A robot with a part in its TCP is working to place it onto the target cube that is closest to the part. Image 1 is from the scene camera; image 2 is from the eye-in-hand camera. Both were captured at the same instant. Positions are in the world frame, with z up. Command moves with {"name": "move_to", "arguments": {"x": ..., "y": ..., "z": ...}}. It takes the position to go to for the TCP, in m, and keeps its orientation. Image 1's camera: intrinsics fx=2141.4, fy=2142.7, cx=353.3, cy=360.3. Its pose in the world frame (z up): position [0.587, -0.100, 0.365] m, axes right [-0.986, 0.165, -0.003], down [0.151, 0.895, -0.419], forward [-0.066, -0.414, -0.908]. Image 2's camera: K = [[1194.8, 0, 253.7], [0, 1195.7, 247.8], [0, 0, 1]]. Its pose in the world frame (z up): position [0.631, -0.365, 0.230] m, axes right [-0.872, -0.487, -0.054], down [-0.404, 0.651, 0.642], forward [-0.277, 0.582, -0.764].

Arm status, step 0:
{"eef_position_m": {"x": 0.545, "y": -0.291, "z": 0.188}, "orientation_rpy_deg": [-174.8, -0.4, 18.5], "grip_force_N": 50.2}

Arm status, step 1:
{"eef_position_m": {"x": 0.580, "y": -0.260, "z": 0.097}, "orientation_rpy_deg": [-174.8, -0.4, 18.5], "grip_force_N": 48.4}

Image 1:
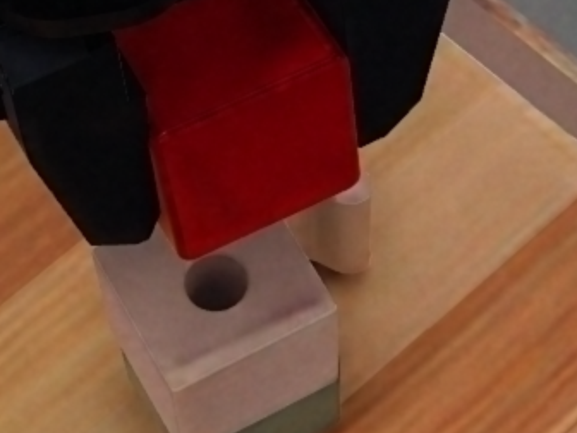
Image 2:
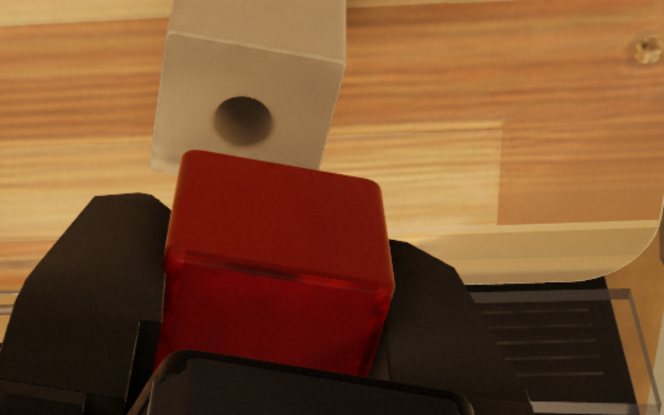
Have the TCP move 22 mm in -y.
{"name": "move_to", "arguments": {"x": 0.580, "y": -0.282, "z": 0.097}}
